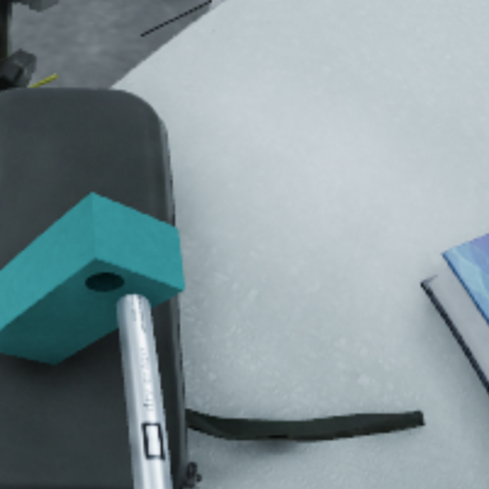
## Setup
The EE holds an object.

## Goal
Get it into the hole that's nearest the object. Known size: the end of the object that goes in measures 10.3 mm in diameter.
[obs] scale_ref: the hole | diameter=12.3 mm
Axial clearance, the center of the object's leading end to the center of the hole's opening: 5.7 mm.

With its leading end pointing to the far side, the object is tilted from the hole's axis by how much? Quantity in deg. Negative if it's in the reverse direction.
11.1
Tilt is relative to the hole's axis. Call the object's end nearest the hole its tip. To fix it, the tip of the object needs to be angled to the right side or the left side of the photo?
It needs to be angled to the right side.
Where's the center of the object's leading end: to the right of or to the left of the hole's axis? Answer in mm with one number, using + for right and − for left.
8
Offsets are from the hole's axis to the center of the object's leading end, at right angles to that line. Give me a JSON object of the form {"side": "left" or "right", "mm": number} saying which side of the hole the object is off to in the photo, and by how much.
{"side": "right", "mm": 8}
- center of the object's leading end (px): (132, 303)
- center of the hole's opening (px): (104, 282)
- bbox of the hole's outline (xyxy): [85, 272, 124, 291]
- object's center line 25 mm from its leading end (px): (140, 367)
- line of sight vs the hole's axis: 60.2 degrees
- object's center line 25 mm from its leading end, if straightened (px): (137, 374)
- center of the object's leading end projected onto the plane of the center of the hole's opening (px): (131, 287)
